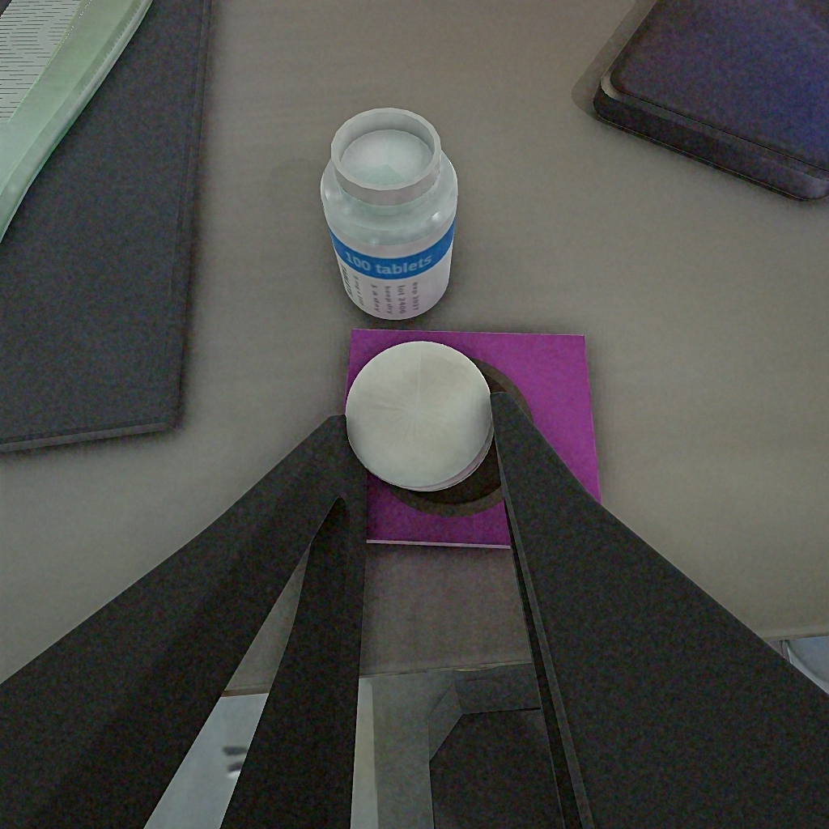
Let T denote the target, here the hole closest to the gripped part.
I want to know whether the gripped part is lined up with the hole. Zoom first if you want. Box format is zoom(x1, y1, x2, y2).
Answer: zoom(200, 210, 590, 600)
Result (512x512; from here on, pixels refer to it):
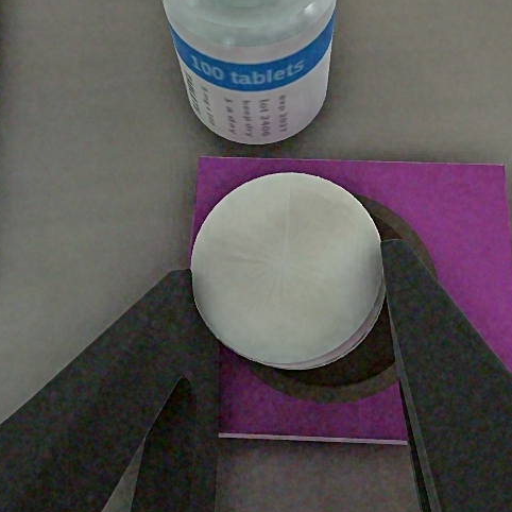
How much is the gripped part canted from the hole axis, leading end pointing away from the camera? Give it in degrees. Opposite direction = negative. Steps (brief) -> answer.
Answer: Leading end at [296, 279]
10 mm back along its center line: [285, 267]
If it were straight, that would be at [296, 257]
The difference has a component of 10.6 px closer to the camera
At about 6.81 px/mm, that's 10.6 / 6.81 = 1.6 mm
Its top leans asin(1.6 / 10) = 9° that way, so its leading end points farther from the camera
=> 9
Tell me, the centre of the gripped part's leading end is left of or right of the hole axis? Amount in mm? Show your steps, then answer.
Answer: Leading end at [296, 279], hole at [327, 289]
Gap along the axis ≈ 2.9 mm
Pushed straight in, it lands at [296, 285]
Its miss has a component of 31.8 px left
Scale that way ≈ 6.28 px/mm
Offset = 31.8 / 6.28 = 5.1 mm
=> 5.1 mm left
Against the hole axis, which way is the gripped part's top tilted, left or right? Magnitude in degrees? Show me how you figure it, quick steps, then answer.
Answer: Leading end at [296, 279]
10 mm back along its center line: [285, 267]
If it were straight, that would be at [296, 257]
The difference has a component of 9.6 px left
At about 7.22 px/mm, that's 9.6 / 7.22 = 1.3 mm
Its top leans asin(1.3 / 10) = 7° that way, so its leading end points right
=> 7° left
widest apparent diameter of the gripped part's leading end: 177 px
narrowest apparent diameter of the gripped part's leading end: 172 px
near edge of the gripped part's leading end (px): [287, 369]
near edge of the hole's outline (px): [317, 386]
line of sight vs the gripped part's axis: 13°
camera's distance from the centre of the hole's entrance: 9.1 cm
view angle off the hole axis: 17°
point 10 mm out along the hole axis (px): [331, 269]
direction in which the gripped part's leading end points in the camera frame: [0.17, 0.19, 0.97]
